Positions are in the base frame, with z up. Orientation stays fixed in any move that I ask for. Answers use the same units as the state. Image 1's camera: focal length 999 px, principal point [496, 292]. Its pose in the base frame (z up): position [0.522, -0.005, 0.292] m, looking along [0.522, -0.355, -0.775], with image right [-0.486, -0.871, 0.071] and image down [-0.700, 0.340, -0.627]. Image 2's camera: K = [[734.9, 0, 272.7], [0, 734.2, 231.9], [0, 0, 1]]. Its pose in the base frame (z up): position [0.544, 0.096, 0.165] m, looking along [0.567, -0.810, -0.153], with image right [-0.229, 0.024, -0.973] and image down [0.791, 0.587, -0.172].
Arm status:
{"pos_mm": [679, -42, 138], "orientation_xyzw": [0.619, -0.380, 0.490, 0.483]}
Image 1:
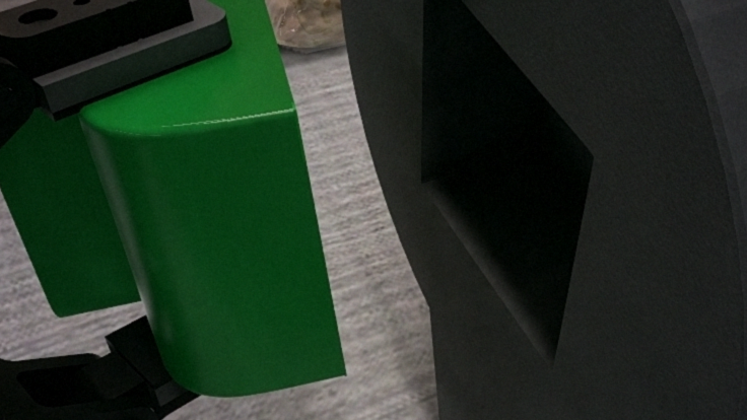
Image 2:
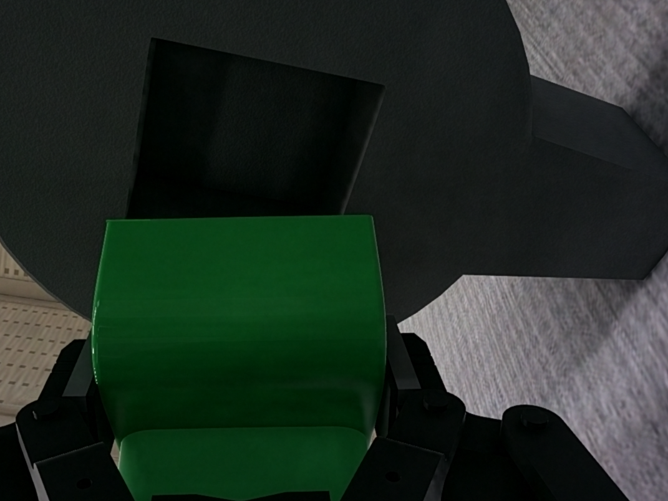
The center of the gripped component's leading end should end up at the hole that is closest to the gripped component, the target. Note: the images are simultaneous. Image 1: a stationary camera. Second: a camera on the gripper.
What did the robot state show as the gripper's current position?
[679, -42, 138]

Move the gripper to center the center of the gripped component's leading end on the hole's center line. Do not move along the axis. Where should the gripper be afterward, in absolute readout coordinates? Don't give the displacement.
[659, -42, 141]

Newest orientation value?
[0.619, -0.380, 0.490, 0.483]
